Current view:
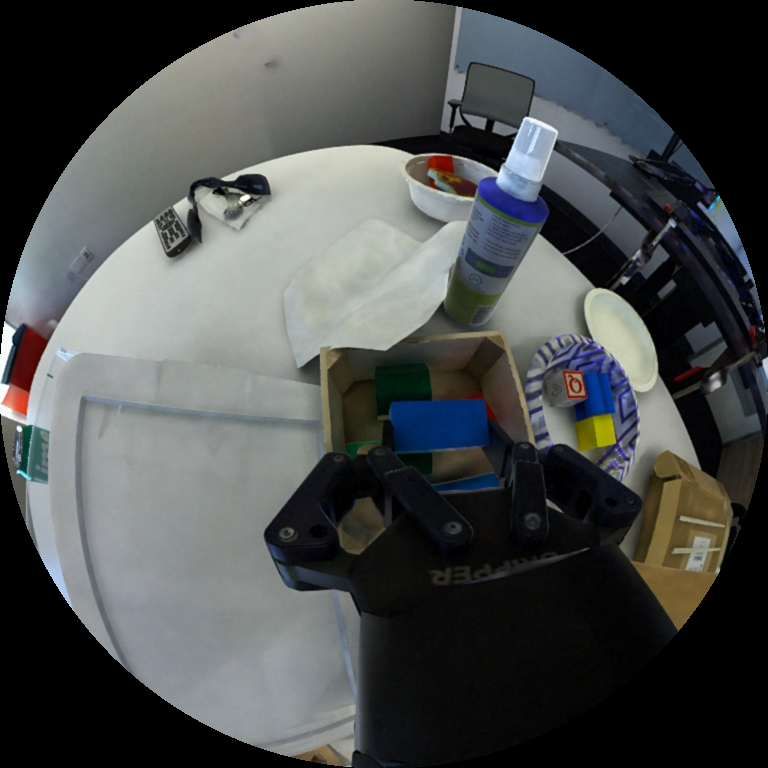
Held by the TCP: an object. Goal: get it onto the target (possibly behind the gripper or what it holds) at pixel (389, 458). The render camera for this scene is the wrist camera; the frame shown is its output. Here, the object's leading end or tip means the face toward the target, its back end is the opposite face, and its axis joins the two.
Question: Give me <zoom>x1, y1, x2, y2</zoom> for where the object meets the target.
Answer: <zoom>290, 290, 530, 530</zoom>
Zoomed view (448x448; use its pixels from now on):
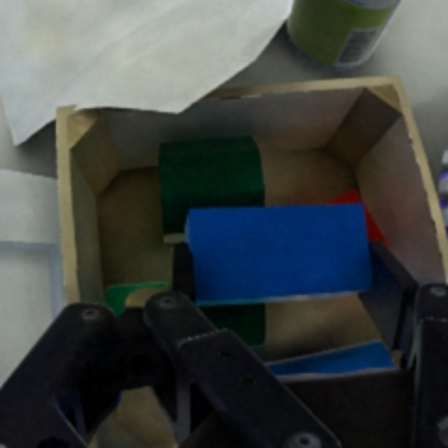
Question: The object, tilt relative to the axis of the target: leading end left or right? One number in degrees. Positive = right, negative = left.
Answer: -1
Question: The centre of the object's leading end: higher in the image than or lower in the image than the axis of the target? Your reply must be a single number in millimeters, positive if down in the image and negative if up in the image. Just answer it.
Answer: -18.2
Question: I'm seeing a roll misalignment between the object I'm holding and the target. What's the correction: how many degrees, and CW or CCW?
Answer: 3° CCW
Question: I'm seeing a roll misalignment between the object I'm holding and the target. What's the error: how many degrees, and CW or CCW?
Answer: 3° CW
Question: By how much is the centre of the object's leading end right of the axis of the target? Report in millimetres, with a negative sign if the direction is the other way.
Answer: 29.2
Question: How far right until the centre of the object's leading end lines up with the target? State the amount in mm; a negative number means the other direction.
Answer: -29.2
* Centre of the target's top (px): [186, 314]
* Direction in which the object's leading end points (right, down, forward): [-0.03, 0.32, 0.95]
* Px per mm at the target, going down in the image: 2.7
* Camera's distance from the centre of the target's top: 18.1 cm
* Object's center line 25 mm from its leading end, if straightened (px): [279, 250]
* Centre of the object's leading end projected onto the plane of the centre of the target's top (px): [264, 264]
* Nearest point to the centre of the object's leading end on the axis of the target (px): [186, 314]
